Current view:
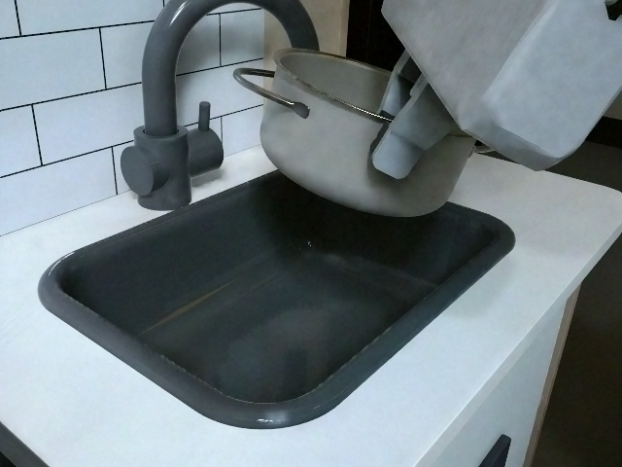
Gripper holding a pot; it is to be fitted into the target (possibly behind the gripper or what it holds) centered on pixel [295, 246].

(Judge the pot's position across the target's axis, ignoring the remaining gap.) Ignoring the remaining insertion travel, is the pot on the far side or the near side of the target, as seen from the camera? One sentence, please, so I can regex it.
It is on the far side.
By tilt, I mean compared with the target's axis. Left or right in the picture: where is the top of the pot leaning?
Right
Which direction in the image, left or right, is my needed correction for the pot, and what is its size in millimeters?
Left, 28.9 mm
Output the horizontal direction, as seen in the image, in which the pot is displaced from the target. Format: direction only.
right
